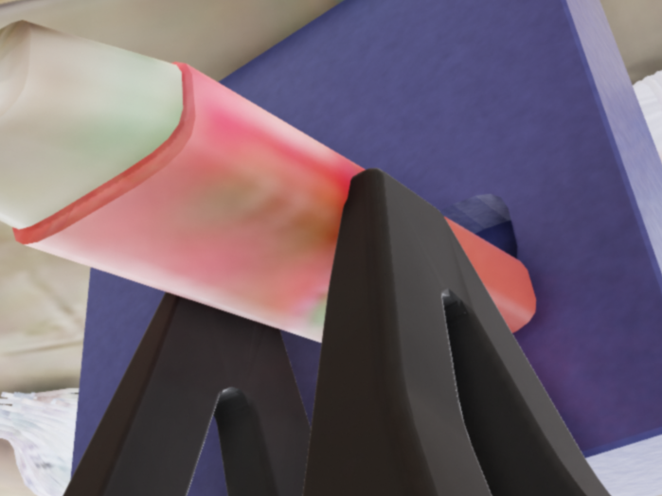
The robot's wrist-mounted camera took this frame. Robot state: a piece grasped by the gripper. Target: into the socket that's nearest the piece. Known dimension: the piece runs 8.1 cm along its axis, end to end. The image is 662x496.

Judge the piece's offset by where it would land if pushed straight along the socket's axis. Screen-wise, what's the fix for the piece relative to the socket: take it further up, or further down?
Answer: Take it further up on the screen.
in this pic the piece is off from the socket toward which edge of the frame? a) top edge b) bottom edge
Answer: b
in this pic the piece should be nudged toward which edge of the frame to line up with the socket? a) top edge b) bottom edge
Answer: a
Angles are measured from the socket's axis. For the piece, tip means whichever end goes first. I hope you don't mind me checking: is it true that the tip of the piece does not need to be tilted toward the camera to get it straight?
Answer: No
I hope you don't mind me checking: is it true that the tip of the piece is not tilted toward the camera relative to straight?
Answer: Yes
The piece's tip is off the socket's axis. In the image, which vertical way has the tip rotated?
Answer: Up
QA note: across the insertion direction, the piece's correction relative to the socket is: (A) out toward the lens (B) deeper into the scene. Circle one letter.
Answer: B
